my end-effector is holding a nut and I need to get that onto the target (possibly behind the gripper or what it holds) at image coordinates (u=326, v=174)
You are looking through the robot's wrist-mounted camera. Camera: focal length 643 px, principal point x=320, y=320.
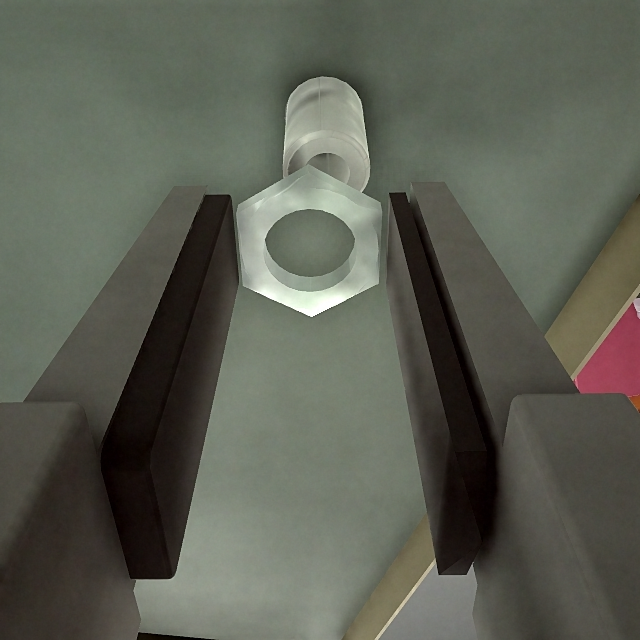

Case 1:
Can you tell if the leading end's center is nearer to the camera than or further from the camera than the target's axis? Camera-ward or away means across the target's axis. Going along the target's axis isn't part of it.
further
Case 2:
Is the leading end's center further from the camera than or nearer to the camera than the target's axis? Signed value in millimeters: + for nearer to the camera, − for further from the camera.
-6.4
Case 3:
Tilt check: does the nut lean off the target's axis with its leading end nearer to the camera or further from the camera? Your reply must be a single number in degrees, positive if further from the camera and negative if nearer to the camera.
7
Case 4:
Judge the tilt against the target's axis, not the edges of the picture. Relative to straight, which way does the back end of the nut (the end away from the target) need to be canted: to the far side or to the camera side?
Far side
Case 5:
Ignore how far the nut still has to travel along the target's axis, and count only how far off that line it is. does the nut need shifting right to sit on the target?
yes
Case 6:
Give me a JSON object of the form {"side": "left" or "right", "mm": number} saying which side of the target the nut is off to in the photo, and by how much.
{"side": "left", "mm": 2.1}
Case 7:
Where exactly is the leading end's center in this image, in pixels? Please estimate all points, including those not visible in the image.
x=310, y=238
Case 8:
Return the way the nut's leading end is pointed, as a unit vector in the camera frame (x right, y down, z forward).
[-0.01, -0.57, 0.82]
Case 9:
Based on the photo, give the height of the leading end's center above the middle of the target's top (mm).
4.6 mm
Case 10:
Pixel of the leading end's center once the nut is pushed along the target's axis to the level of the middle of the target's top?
x=310, y=218
